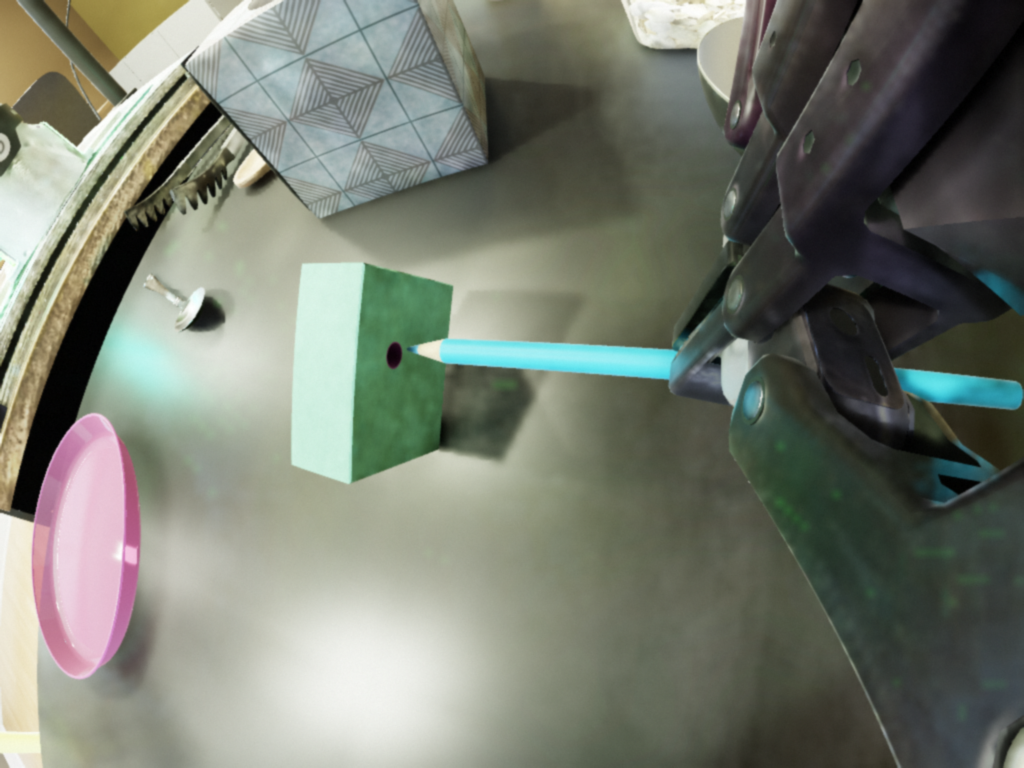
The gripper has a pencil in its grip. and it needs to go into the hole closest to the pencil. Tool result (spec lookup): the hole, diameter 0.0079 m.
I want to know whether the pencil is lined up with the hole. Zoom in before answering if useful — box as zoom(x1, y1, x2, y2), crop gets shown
zoom(380, 280, 530, 430)
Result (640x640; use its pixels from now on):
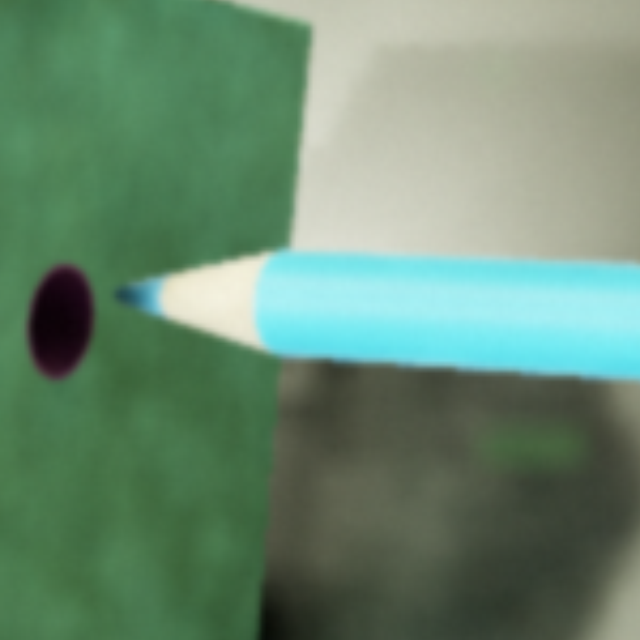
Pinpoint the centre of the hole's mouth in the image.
(61, 321)
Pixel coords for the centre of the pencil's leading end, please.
(116, 294)
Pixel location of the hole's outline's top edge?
(68, 268)
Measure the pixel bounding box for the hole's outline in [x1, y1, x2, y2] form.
[30, 267, 91, 375]
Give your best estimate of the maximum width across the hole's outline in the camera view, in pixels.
108
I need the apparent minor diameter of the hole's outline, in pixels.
61
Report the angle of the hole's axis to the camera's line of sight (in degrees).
55
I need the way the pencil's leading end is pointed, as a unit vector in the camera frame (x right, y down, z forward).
[-0.90, -0.08, 0.42]
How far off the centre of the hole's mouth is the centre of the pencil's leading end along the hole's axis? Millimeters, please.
4.1 mm
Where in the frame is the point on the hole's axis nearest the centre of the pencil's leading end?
(108, 327)
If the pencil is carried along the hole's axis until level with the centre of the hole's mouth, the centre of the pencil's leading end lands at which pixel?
(69, 288)
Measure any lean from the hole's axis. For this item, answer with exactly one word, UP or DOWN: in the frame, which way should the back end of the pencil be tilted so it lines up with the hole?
DOWN
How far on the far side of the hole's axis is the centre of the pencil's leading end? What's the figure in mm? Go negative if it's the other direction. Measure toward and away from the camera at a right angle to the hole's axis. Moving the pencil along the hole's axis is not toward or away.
+0.5
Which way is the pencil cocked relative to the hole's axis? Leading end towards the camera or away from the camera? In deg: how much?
5° away
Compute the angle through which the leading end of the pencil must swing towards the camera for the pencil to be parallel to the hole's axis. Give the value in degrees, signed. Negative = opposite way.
+5
